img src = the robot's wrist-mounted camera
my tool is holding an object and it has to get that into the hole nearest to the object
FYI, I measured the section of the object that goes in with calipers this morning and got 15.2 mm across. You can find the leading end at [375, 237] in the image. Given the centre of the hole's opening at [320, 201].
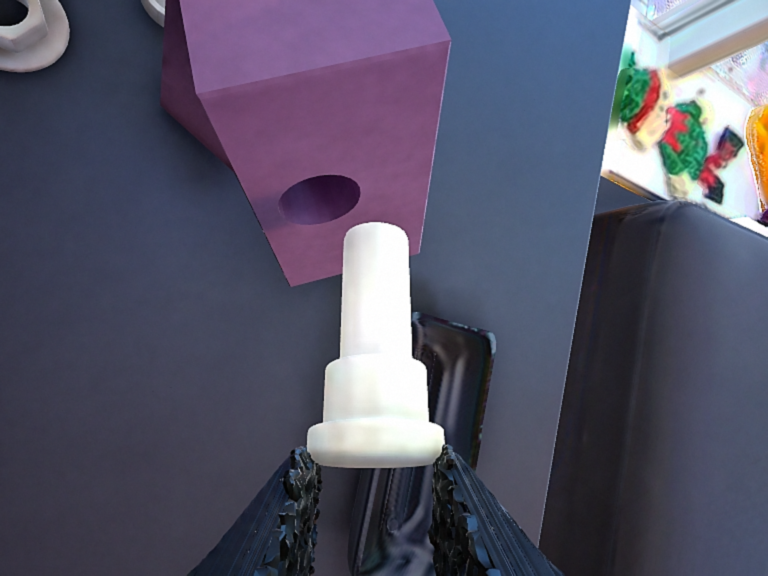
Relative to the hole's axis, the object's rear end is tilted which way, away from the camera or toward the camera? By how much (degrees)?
Toward, 4°
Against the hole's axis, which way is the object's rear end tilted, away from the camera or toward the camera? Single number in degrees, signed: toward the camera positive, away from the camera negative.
4
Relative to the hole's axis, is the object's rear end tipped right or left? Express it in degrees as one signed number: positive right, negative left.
-15
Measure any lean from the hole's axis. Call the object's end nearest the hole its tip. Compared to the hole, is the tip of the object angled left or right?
Right.
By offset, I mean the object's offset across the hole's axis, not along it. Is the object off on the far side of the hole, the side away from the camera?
No
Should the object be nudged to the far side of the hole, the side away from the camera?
Yes
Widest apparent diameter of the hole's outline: 84 px
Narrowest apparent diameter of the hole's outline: 47 px
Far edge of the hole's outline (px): [327, 222]
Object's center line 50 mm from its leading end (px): [375, 459]
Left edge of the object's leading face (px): [344, 239]
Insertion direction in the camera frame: [-0.28, -0.89, 0.37]
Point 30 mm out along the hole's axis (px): [349, 309]
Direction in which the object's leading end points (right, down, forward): [-0.01, -0.90, 0.43]
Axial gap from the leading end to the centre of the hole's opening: 15 mm
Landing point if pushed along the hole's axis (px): [359, 186]
